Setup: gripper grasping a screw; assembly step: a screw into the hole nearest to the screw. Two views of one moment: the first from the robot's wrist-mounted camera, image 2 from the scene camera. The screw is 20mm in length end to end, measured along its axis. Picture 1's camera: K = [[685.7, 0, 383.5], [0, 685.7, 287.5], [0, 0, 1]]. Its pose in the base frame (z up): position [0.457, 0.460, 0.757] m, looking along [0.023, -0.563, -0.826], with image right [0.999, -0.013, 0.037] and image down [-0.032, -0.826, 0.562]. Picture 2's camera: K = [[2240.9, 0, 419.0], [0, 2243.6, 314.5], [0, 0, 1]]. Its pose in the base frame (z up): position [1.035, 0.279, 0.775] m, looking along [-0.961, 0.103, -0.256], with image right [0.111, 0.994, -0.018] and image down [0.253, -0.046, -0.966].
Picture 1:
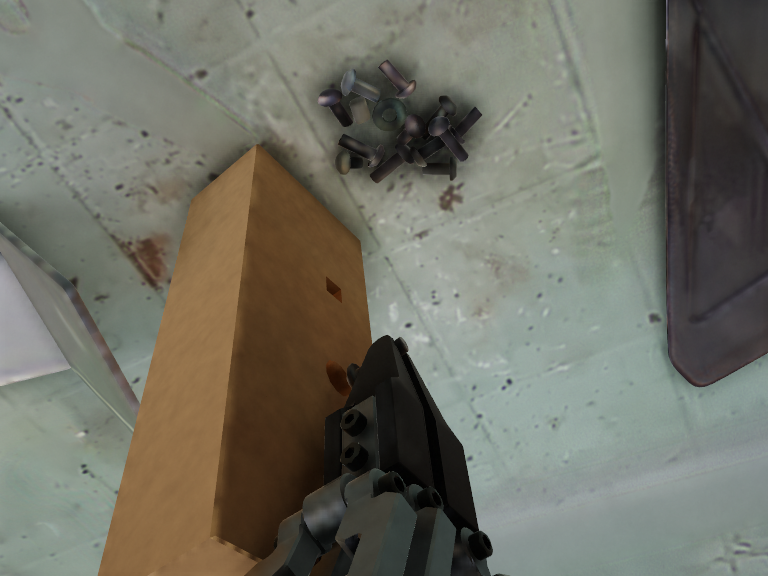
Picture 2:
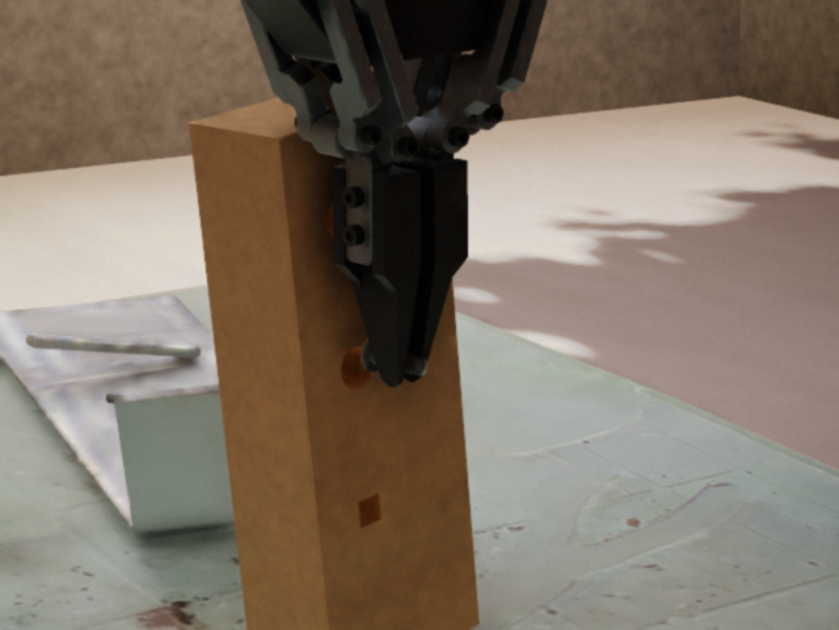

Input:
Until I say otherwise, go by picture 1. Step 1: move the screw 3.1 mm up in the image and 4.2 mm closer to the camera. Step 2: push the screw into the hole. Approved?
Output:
Not yet. That move goes the wrong way. Shift the screw 3.1 mm up in the image and 4.2 mm farther from the camera. Then guide it straight in.
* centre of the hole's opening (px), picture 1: (338, 378)
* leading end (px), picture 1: (352, 382)
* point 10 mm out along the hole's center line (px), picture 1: (364, 361)
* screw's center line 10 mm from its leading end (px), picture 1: (379, 364)
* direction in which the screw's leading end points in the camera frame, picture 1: [-0.78, 0.53, 0.33]
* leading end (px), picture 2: (368, 353)
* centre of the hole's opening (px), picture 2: (356, 368)
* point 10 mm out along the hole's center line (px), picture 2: (381, 374)
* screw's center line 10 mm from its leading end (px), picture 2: (393, 360)
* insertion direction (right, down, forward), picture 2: [-0.70, -0.17, 0.69]
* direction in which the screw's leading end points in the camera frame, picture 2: [-0.70, -0.17, 0.69]
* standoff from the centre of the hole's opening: 5.1 mm
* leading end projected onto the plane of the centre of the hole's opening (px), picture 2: (355, 349)
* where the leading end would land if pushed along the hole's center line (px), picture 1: (339, 390)
